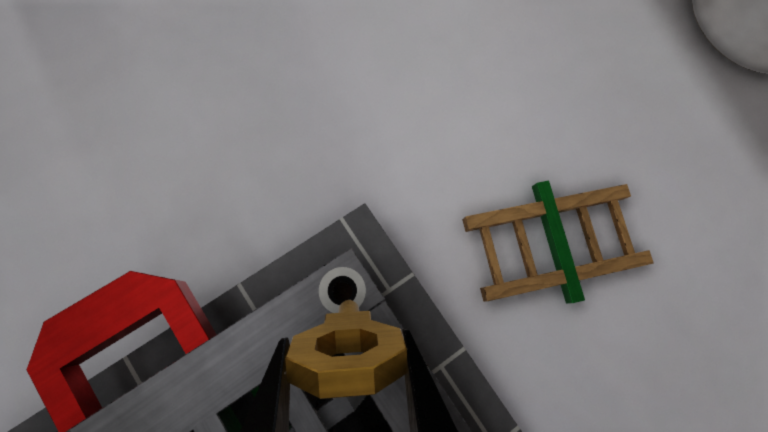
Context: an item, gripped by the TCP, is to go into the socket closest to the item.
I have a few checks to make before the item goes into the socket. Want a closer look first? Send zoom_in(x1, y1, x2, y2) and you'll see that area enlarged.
zoom_in(300, 250, 410, 360)
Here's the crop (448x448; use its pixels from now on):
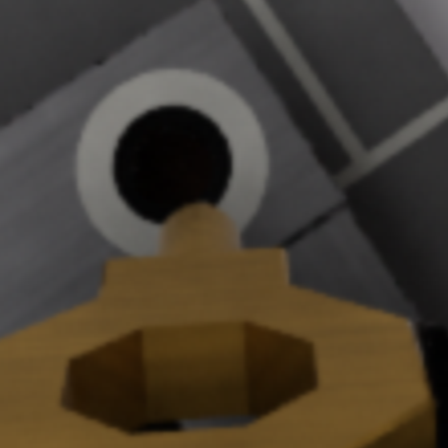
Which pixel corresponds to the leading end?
[200, 225]
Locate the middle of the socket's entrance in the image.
[172, 165]
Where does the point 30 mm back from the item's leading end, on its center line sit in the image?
[194, 404]
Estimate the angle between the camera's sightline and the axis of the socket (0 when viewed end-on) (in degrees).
3 degrees
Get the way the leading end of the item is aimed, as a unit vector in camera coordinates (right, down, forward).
[-0.07, -0.14, 0.99]
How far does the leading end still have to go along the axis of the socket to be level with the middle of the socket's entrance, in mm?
Unclear from nearly end-on: probably 6 to 21 mm. A side view would help.
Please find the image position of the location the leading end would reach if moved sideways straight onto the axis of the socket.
[171, 160]
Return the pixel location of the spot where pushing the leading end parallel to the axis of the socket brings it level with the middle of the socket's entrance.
[199, 227]
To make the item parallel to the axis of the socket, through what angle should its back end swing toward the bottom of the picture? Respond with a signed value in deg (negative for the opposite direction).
-20
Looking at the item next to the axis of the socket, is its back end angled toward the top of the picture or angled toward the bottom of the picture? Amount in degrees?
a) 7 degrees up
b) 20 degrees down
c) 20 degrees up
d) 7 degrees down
b
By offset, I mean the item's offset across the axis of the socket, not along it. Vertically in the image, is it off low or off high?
Low
